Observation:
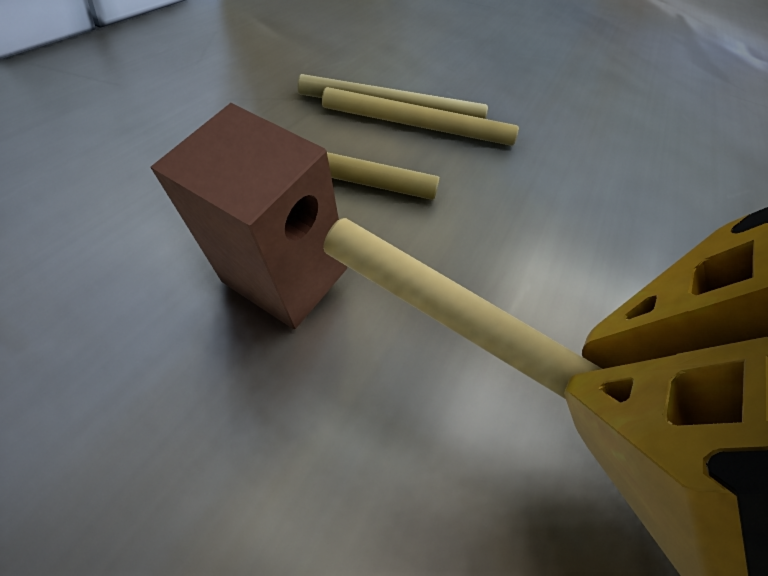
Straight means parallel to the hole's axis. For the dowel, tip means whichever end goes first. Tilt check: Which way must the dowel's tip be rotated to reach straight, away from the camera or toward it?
The tip must be rotated 8° away from the camera.
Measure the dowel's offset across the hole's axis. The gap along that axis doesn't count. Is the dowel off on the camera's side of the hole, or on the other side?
the other side
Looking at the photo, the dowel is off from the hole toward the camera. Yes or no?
No
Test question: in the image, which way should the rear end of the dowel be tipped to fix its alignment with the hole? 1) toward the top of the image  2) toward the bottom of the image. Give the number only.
1
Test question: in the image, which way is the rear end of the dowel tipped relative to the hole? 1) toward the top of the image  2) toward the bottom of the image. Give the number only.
2
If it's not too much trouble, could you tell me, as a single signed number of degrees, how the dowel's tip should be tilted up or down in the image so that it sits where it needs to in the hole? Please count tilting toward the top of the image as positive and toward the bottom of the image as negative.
-2°
